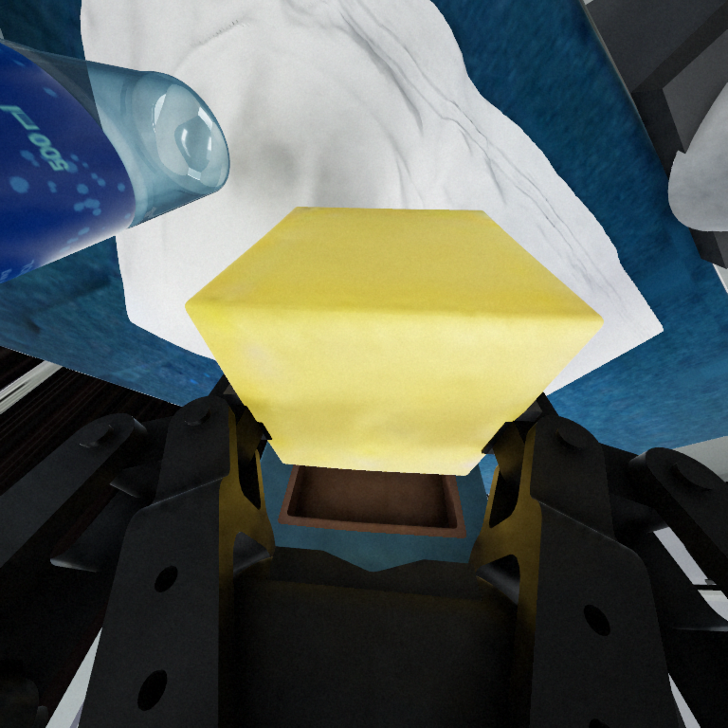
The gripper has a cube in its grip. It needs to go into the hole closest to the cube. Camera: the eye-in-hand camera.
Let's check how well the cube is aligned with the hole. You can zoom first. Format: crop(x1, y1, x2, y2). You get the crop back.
crop(110, 230, 530, 650)
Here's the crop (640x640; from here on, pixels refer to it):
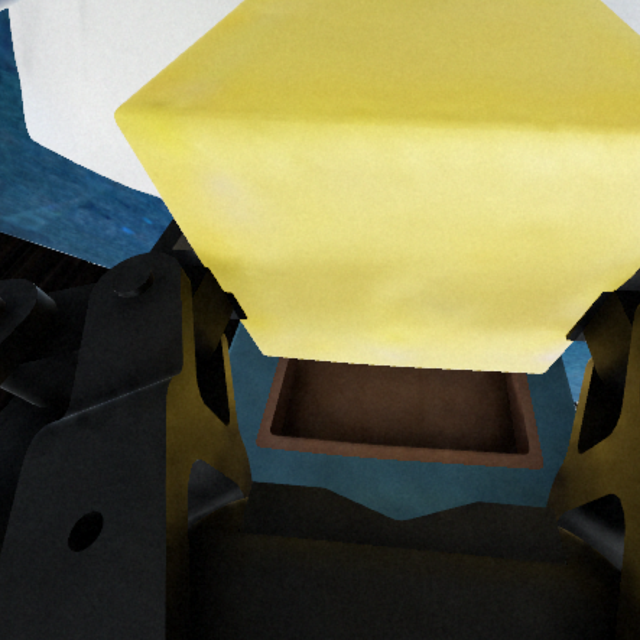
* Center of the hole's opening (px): [402, 323]
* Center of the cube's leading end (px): [405, 254]
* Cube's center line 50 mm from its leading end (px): [413, 115]
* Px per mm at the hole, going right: 2.8
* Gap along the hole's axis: 31.4 mm
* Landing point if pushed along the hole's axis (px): [403, 304]
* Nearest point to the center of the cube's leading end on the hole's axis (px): [405, 274]
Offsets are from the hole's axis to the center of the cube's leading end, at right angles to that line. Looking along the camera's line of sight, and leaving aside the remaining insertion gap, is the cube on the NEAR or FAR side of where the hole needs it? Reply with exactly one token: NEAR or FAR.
FAR
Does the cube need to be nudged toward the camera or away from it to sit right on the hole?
Toward it
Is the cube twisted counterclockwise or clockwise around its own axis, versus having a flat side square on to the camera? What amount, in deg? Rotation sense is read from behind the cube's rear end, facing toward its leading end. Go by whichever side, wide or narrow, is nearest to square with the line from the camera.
Counterclockwise, 1°
